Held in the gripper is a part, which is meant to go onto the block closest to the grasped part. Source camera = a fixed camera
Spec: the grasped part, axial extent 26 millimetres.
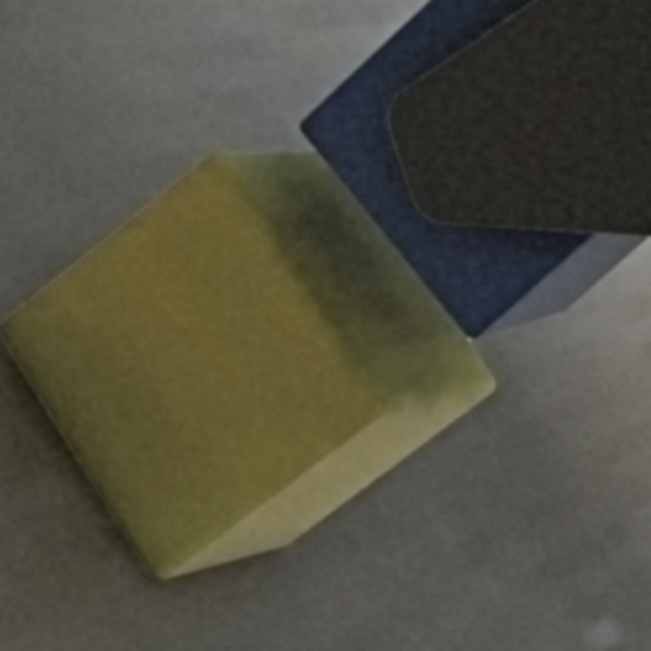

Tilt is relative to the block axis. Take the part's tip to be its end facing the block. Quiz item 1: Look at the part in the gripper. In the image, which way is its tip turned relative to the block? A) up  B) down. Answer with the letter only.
B
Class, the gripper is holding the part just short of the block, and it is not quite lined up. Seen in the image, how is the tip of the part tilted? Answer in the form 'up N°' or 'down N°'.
down 4°
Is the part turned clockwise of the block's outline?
No.
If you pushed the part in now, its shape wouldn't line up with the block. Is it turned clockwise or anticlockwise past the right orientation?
It's turned anticlockwise past it.
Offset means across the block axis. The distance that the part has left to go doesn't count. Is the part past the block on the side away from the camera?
Yes
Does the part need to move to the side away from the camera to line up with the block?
No
